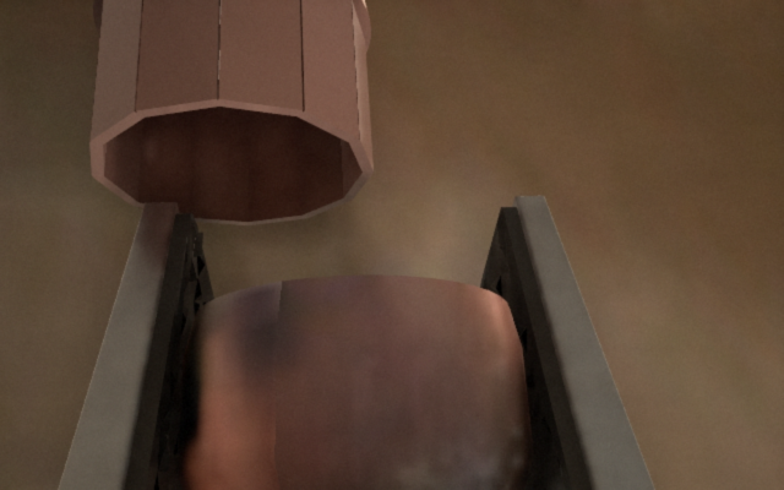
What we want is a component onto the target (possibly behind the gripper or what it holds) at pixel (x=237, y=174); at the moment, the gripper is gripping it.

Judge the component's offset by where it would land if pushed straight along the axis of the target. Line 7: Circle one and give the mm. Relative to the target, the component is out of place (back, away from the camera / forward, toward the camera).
Back, away from the camera, 3.5 mm
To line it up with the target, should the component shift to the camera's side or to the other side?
the camera's side
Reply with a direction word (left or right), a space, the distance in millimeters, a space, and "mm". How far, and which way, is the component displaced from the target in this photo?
right 14.2 mm
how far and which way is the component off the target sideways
14.2 mm right
